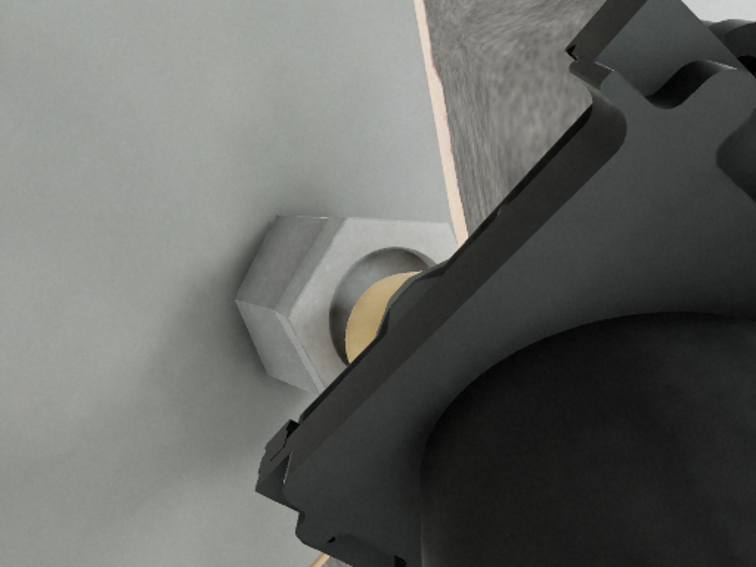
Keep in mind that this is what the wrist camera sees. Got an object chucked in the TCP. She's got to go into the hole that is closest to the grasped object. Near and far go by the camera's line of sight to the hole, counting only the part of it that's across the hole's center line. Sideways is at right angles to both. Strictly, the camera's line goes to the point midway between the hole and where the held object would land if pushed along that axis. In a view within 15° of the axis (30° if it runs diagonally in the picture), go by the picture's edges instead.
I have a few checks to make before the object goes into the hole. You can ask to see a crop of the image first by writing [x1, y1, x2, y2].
[230, 190, 570, 530]
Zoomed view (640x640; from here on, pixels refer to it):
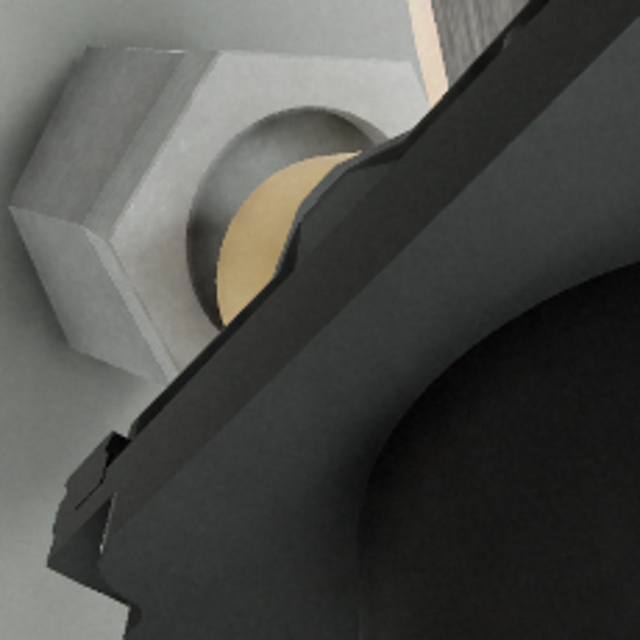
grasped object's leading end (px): (325, 272)
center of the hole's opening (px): (311, 237)
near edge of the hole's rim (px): (195, 191)
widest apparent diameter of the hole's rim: 262 px
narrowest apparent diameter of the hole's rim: 234 px
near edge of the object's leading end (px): (223, 233)
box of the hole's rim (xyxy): [186, 106, 423, 365]
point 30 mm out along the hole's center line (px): (368, 257)
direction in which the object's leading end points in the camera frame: [-0.38, -0.10, 0.92]
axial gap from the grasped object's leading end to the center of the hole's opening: 5.8 mm
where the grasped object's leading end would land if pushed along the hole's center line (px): (315, 268)
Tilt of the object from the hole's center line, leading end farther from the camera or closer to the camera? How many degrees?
0°
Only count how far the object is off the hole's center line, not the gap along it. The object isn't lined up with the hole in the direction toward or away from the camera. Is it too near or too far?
Too far
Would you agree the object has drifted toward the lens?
No
